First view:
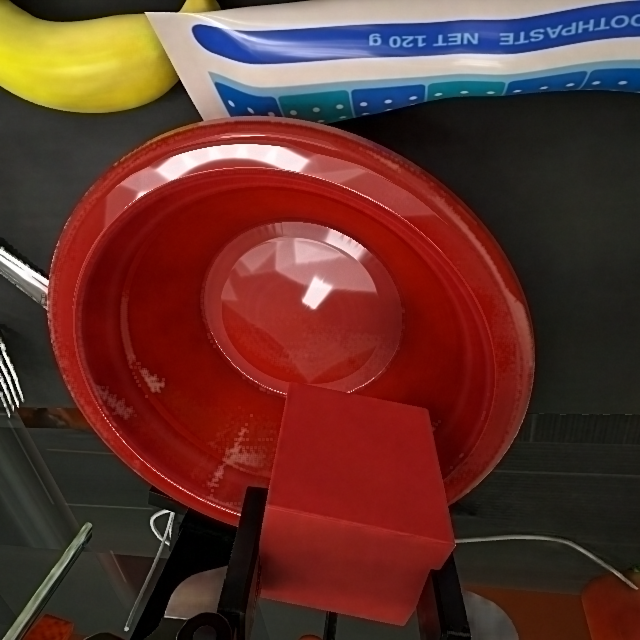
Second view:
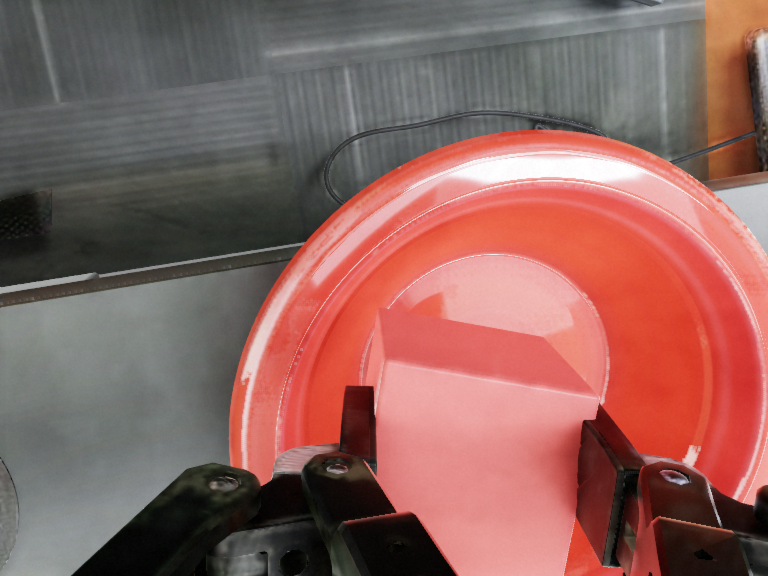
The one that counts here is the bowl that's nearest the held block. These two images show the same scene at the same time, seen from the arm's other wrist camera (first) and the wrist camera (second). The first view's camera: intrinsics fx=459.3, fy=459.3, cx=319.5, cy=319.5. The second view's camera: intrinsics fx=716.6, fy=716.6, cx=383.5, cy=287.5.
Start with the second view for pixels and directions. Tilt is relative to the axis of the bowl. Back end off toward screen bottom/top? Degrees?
Toward screen top, 4°
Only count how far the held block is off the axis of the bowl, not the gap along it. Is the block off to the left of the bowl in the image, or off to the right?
It's off to the left.
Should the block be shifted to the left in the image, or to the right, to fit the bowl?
It should be shifted to the right.
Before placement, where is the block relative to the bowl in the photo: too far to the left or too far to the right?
It's too far to the left.
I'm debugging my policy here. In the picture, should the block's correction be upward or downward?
Downward
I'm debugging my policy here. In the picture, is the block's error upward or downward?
Upward
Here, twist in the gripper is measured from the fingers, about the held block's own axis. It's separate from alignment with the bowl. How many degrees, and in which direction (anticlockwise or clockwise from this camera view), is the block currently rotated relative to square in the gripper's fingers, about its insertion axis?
8°, clockwise
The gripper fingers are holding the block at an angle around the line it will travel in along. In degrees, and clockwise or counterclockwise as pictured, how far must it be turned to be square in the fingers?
8 degrees, counterclockwise
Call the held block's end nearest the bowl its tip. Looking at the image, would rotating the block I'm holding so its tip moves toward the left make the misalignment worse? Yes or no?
No
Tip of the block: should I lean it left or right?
Left.
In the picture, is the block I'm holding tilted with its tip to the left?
No
